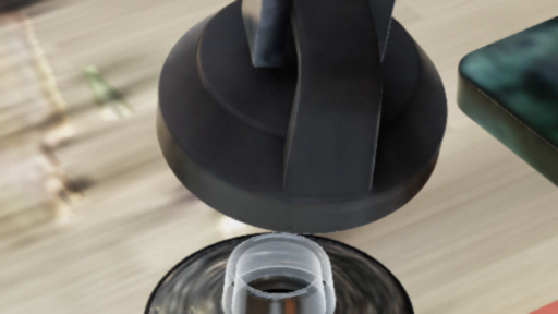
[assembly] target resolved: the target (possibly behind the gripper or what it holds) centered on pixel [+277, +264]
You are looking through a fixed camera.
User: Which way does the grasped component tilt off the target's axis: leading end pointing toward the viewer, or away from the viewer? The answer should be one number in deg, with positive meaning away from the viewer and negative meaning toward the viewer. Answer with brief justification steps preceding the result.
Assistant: Leading end at (298, 126)
30 mm back along its center line: (310, 44)
If it were straight, that would be at (298, 32)
The difference has a component of 10.5 px toward the viewer
At about 2.14 px/mm, that's 10.5 / 2.14 = 4.9 mm
Its top leans asin(4.9 / 30) = 9° that way, so its leading end points away from the viewer
Final answer: 9
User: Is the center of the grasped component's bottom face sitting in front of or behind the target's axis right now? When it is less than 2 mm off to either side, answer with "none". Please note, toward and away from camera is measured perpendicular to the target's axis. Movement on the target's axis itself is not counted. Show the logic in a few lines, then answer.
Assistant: Leading end at (298, 126), target at (277, 264)
Gap along the axis ≈ 32.8 mm
Pushed straight on, it lands at (298, 222)
Its miss has a component of 42.2 px away from the viewer
Scale that way ≈ 2.34 px/mm
Offset = 42.2 / 2.34 = 18.0 mm
Final answer: behind
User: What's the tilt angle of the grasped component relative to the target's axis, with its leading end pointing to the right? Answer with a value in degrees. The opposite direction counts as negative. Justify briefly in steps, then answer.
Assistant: Leading end at (298, 126)
30 mm back along its center line: (310, 44)
If it were straight, that would be at (298, 32)
The difference has a component of 11.5 px to the right
At about 3.91 px/mm, that's 11.5 / 3.91 = 2.9 mm
Its top leans asin(2.9 / 30) = 6° that way, so its leading end points to the left
Final answer: -6
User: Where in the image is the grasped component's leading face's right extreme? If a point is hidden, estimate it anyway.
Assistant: (441, 136)
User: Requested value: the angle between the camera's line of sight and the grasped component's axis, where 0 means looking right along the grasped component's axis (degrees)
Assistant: 45°
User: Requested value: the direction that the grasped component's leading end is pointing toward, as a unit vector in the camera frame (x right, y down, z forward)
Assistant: [-0.09, 0.69, 0.72]
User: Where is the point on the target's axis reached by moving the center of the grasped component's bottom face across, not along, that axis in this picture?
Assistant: (277, 168)
